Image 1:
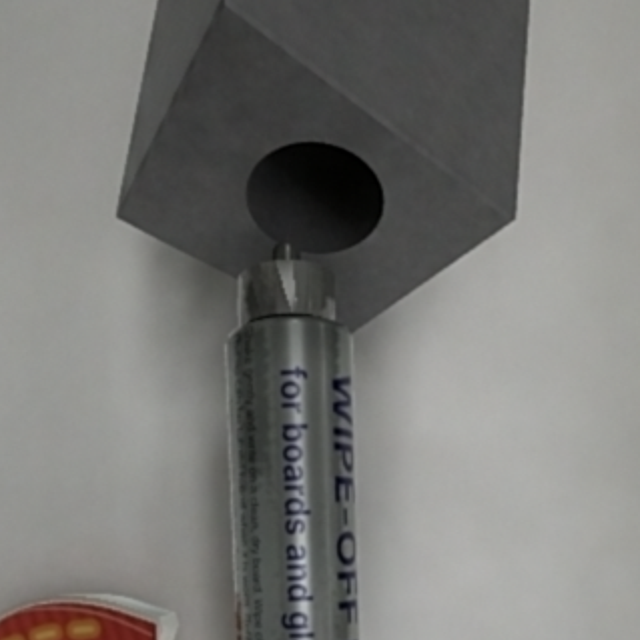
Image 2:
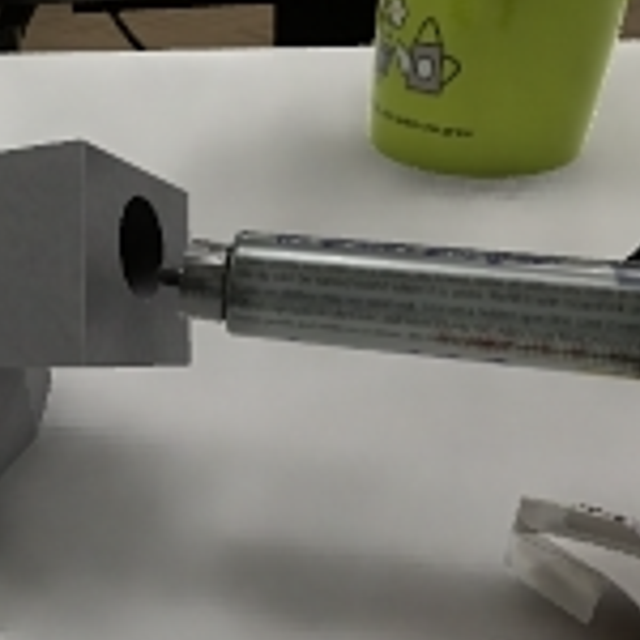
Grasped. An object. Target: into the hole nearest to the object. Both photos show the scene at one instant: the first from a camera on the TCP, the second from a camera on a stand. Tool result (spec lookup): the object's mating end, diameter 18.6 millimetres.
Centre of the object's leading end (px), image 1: (285, 240)
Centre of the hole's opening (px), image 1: (314, 204)
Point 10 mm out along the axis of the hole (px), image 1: (305, 267)
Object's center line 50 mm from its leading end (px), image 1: (297, 584)
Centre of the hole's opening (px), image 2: (142, 248)
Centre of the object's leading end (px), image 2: (156, 273)
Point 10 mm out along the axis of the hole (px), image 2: (193, 244)
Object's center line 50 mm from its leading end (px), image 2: (452, 301)
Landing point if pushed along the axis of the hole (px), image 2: (140, 274)
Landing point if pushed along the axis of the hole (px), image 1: (288, 221)
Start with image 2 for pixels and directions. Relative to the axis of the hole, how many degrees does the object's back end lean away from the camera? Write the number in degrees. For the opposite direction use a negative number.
14
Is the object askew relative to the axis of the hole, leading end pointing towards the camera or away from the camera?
Towards
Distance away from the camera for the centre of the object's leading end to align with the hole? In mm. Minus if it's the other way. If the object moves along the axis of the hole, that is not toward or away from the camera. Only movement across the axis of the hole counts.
1.7
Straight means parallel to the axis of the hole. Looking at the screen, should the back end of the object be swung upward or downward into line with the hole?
upward
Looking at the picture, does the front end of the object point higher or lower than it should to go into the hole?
higher
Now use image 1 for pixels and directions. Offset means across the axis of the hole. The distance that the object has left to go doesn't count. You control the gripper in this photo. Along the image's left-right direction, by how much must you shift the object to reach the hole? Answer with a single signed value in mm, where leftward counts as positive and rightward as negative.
-3.3 mm
